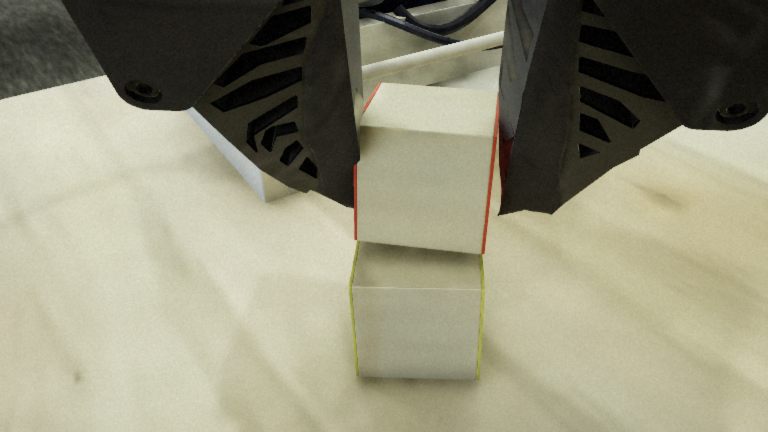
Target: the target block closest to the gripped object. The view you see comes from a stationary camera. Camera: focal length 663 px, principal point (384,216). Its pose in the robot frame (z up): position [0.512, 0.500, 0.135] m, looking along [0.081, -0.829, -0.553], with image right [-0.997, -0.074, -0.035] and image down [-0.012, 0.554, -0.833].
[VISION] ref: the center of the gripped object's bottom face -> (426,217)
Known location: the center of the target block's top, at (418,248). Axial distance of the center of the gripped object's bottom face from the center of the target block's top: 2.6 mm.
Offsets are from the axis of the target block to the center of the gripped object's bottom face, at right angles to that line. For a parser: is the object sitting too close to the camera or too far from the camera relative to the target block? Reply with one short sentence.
It is too far from the camera.

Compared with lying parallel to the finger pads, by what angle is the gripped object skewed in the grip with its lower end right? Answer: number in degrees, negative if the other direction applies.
0

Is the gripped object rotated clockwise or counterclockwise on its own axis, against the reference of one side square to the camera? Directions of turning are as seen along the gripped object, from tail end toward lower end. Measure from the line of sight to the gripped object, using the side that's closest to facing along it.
clockwise

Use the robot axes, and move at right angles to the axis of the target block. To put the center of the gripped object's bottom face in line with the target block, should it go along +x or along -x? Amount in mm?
+x, 1.7 mm

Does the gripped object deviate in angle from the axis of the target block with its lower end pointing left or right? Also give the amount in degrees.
left, 3°

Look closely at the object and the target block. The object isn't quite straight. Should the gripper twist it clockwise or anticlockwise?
anticlockwise

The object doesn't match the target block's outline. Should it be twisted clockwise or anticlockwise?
anticlockwise

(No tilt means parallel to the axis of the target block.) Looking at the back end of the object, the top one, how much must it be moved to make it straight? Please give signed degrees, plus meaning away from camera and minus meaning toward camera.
-4°

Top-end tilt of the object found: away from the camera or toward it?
The top end is tilted 4° away from the camera.

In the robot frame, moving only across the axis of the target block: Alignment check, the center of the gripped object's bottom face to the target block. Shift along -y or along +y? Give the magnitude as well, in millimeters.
+y, 9.5 mm

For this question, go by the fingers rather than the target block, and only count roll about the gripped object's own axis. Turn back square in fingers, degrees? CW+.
-6°

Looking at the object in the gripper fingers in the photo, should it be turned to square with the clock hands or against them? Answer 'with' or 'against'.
against

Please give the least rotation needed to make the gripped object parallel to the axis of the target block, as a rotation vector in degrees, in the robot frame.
[-4, 3, 0]

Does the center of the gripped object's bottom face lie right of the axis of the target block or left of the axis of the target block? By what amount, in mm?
right, 1.9 mm

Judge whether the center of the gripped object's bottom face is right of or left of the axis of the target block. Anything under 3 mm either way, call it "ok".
ok

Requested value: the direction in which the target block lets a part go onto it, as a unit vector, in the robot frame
[0.00, 0.00, -1.00]

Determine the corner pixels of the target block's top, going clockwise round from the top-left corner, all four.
(361,214), (479,215), (485,289), (347,286)

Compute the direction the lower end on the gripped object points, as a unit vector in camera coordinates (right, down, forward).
[-0.02, 0.87, 0.50]

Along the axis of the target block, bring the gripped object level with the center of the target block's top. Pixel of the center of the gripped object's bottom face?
(426,226)

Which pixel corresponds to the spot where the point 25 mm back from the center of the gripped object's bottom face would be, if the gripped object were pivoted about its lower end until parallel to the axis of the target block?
(426,125)

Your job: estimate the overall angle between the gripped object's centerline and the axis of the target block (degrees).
5°
